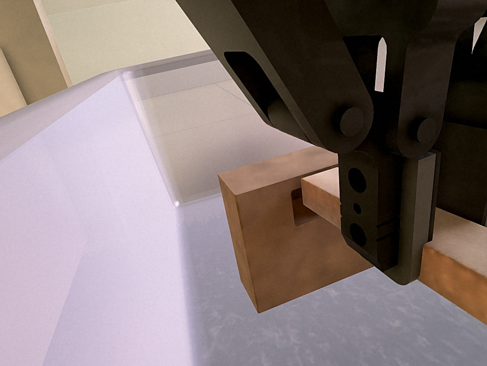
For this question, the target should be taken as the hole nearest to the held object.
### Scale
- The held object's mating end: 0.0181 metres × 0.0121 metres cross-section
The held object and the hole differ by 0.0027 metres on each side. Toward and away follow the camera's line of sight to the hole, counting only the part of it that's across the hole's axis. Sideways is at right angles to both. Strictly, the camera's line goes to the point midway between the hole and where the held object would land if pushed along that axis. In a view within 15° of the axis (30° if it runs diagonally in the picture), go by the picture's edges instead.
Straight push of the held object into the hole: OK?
No. Swing the held object's tail end 3 deg down in the image, pivoting on its leading end. Shift the held object 6.0 mm down in the image and 5.3 mm away from the camera. Then push it straight in.
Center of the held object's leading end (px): (320, 185)
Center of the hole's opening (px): (317, 201)
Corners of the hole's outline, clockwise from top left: (290, 190), (339, 174), (341, 210), (294, 226)
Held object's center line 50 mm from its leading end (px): (424, 241)
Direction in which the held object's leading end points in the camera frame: [-0.38, -0.31, 0.87]
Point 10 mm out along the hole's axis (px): (330, 210)
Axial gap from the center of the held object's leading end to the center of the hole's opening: 2.0 mm
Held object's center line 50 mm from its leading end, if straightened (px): (416, 248)
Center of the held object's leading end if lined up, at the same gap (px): (319, 202)
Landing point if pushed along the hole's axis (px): (317, 183)
